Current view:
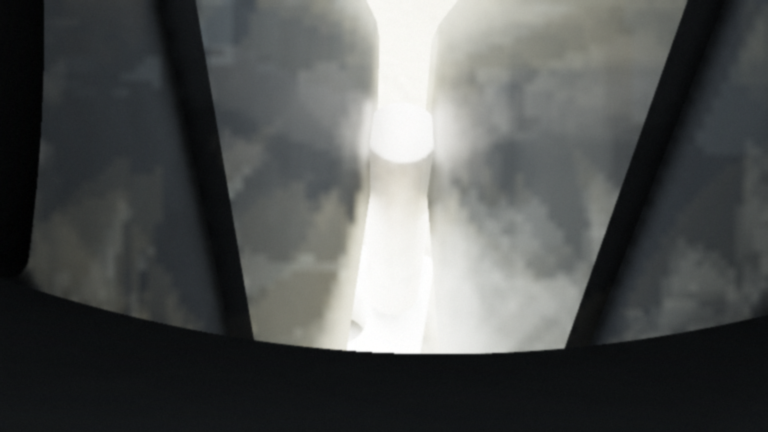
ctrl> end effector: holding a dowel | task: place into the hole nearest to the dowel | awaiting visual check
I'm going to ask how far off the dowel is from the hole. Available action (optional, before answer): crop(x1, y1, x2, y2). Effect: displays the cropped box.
crop(230, 120, 490, 380)
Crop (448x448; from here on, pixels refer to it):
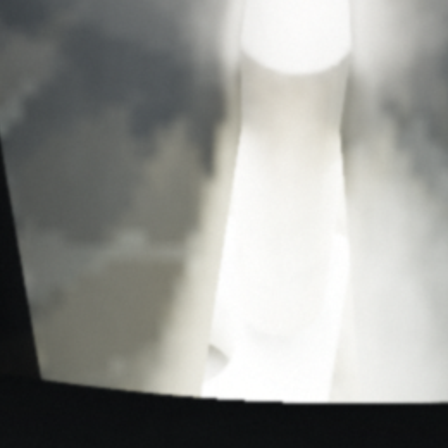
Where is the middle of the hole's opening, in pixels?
[186, 335]
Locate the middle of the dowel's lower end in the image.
[280, 295]
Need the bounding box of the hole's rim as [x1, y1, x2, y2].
[135, 288, 238, 384]
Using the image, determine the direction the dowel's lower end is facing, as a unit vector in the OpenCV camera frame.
[-0.01, 0.48, 0.88]
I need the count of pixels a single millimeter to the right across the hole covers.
10.0
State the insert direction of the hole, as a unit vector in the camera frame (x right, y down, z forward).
[-0.02, 0.47, 0.88]
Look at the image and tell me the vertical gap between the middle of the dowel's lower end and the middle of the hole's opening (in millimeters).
3.6
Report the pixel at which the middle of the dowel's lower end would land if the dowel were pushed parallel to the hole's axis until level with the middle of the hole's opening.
[279, 308]
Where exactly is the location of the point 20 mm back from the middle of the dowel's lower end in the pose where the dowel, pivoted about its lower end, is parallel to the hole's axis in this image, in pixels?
[286, 205]
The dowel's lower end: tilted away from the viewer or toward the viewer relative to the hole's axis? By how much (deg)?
1° toward
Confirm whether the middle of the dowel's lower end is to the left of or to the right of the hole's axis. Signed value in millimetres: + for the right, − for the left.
9.4
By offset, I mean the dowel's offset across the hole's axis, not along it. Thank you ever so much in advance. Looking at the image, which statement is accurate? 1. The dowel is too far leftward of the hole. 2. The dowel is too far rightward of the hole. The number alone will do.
2
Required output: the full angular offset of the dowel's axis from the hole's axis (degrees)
1
